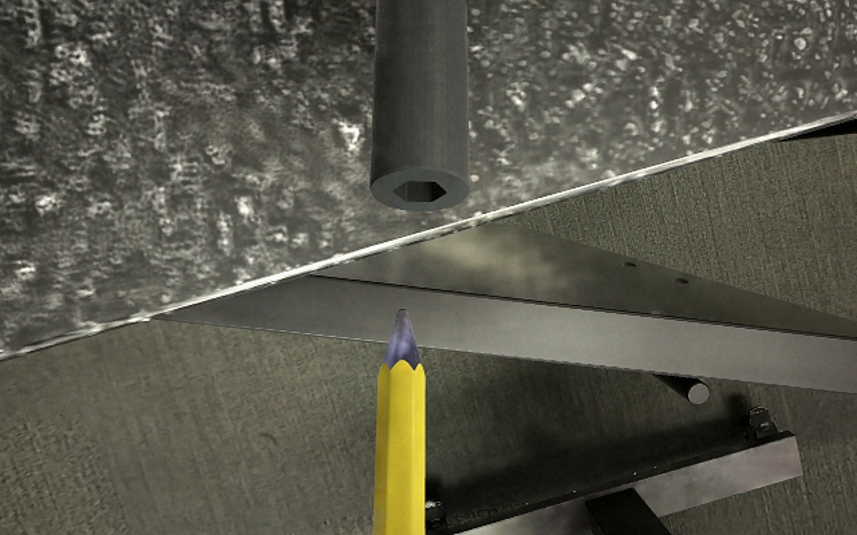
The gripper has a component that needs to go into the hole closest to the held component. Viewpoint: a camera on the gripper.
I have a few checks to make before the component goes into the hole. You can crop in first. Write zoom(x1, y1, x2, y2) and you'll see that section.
zoom(150, 105, 580, 535)
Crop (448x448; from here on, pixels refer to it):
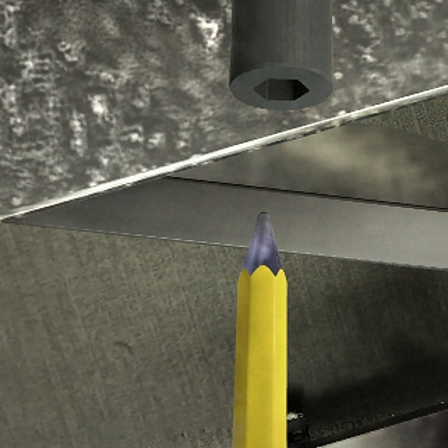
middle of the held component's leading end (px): (263, 213)
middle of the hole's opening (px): (281, 90)
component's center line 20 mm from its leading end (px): (261, 336)
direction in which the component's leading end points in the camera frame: [0.00, -0.90, 0.44]
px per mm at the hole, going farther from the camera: 2.7

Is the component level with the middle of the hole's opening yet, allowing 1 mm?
no
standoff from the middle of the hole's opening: 17.4 mm
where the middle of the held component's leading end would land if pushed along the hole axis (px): (265, 115)
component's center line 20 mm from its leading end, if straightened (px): (261, 338)

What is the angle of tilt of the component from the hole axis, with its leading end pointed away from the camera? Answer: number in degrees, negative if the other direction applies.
7.1

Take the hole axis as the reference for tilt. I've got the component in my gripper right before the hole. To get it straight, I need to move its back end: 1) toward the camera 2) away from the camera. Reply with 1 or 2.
2

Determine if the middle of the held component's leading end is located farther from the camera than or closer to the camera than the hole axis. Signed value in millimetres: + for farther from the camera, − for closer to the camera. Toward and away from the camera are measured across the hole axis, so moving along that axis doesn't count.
10.3

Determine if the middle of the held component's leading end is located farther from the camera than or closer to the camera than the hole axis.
farther

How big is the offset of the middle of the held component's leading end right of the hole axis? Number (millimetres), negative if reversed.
-2.6

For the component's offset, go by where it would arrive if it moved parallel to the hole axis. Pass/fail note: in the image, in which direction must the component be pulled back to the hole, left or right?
Right
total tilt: 7.1°
